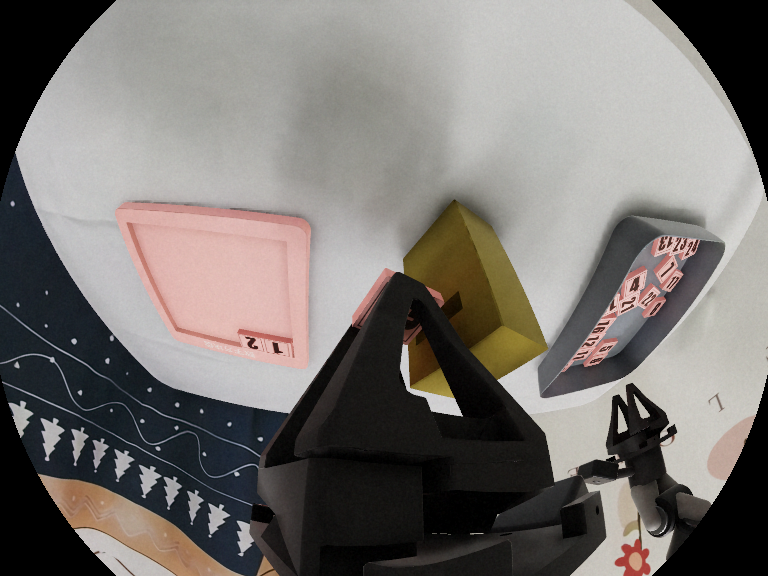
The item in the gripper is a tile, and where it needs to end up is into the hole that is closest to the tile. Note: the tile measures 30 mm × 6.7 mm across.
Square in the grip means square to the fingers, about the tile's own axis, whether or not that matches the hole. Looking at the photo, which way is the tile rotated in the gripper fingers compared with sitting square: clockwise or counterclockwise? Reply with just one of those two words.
counterclockwise
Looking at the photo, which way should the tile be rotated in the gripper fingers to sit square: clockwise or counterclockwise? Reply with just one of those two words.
clockwise
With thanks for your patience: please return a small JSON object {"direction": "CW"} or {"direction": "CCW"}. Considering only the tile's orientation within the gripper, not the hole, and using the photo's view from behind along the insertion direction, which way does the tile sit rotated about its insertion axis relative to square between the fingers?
{"direction": "CCW"}
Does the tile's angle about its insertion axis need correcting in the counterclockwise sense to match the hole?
No.
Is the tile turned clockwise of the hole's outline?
No.
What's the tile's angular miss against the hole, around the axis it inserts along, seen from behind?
11 degrees counterclockwise
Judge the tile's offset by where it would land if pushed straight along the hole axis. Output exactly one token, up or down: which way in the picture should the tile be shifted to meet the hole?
up
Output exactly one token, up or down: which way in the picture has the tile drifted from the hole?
down
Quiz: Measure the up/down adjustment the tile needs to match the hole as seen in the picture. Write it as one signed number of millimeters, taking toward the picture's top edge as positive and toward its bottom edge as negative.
+2.7 mm
